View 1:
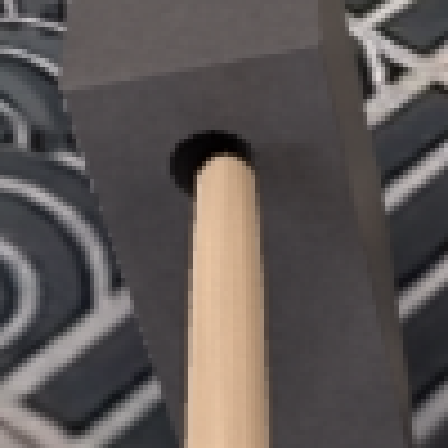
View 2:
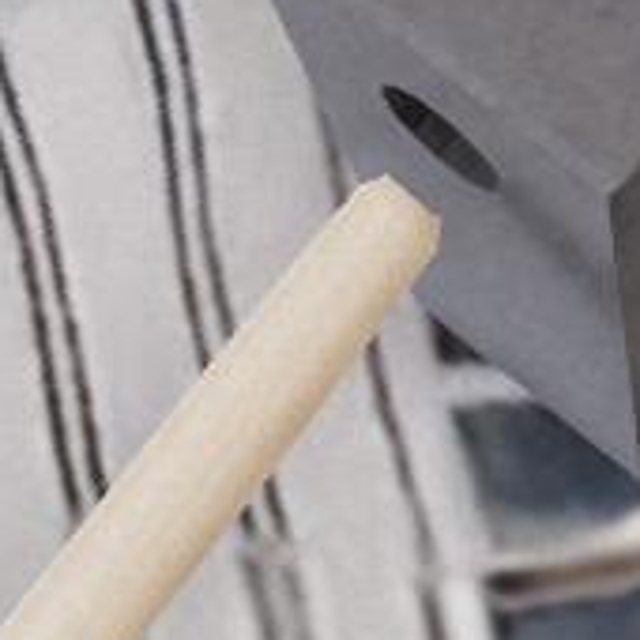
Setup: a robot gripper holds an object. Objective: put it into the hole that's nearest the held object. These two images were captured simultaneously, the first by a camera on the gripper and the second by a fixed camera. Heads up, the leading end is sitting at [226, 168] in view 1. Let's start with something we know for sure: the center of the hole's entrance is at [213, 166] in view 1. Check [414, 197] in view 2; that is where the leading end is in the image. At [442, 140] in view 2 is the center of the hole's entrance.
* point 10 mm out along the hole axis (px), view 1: [213, 258]
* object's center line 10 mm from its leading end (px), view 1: [226, 284]
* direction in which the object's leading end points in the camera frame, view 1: [0.06, -0.75, 0.65]
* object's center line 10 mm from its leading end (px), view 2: [260, 393]
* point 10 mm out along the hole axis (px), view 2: [285, 330]
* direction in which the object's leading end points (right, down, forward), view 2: [0.62, -0.74, -0.28]
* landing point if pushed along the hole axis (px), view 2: [460, 141]
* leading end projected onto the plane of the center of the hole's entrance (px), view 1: [226, 144]

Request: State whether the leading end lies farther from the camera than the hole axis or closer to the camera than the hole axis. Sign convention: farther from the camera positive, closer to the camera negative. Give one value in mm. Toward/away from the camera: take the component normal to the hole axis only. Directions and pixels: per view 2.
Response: -2

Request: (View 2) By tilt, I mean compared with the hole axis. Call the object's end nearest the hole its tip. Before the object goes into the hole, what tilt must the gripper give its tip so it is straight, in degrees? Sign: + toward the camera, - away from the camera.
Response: -12°

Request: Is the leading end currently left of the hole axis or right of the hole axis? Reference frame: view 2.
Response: right

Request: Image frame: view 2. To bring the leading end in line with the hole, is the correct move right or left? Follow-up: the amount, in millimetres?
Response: 1 mm left
